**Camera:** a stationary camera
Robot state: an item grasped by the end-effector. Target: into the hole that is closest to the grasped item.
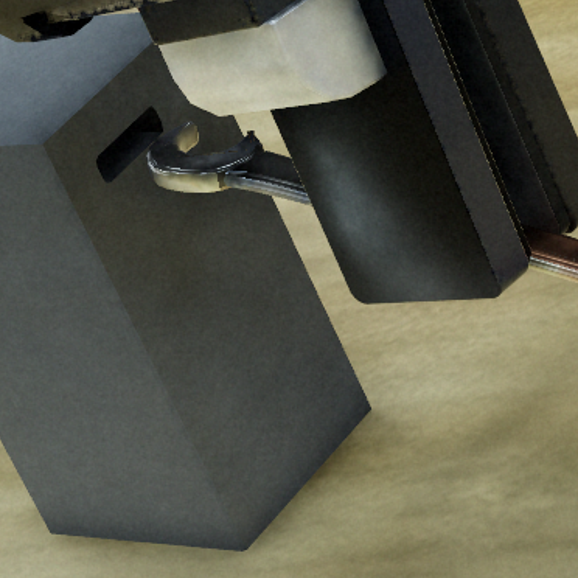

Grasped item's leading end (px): [161, 144]
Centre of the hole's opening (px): [129, 144]
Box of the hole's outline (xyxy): [96, 106, 163, 182]
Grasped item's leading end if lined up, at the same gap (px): [161, 143]
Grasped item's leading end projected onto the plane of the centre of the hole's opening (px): [129, 146]

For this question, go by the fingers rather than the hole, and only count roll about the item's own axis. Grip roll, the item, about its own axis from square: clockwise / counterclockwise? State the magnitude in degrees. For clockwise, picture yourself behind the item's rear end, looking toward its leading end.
Counterclockwise, 1 deg

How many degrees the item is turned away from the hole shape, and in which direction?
2° clockwise

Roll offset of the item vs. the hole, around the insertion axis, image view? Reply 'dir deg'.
cw 2

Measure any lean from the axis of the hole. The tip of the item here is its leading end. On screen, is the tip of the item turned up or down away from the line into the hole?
up

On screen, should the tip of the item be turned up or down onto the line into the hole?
down

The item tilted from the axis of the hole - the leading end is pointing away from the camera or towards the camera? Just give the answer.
Towards
